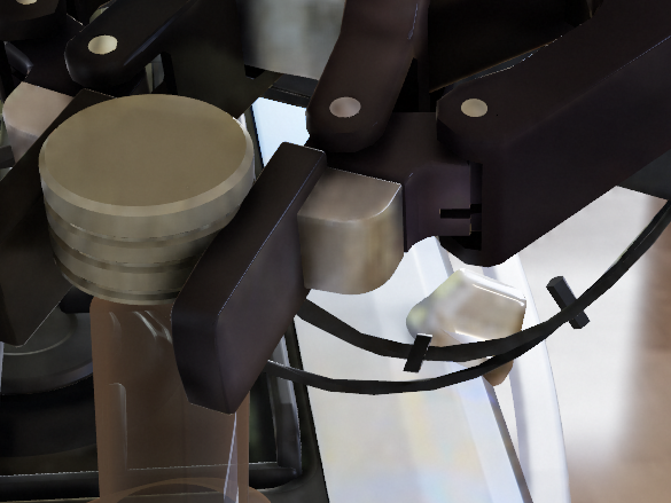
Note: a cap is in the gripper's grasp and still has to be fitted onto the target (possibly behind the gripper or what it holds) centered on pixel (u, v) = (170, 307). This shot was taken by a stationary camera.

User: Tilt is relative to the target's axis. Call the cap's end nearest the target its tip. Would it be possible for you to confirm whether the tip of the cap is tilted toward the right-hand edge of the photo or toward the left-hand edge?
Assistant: It is tilted toward the right-hand edge.
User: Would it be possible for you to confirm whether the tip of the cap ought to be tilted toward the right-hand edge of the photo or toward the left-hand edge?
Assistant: It ought to be tilted toward the left-hand edge.
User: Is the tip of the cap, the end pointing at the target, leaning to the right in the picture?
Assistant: Yes
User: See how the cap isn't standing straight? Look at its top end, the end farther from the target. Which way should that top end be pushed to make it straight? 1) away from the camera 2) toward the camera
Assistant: 1
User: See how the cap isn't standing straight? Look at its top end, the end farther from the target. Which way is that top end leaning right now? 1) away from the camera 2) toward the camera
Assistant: 2
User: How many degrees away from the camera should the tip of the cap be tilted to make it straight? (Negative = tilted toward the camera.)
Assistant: -8°
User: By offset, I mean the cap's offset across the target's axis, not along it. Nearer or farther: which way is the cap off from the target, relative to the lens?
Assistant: Nearer
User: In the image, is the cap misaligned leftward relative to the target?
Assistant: Yes
